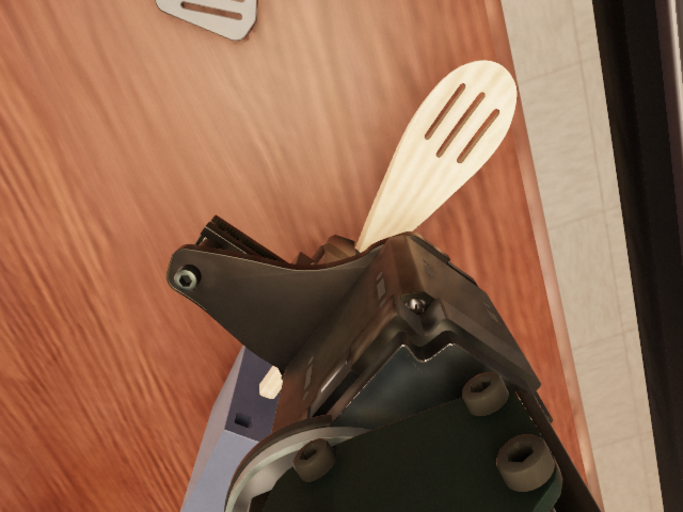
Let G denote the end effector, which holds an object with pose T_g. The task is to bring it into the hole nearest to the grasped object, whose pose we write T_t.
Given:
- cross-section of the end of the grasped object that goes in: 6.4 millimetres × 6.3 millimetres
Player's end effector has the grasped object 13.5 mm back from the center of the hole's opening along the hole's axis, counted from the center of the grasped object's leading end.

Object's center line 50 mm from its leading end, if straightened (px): (320, 287)
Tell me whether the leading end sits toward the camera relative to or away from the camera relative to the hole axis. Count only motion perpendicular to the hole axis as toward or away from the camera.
Away
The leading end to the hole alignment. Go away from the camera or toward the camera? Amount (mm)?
Toward, 3 mm
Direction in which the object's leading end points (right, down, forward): [-0.55, 0.78, 0.30]
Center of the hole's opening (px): (243, 420)
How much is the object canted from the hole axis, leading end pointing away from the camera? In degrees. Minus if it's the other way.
+1.2
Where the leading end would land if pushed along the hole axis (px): (252, 418)
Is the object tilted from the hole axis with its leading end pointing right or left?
Left
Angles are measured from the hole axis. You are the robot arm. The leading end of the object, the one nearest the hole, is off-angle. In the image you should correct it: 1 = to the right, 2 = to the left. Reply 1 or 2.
1
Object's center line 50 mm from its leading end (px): (335, 296)
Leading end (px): (265, 392)
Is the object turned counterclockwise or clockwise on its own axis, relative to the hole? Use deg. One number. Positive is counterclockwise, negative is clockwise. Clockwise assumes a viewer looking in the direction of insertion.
+7.6
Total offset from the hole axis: 4 mm
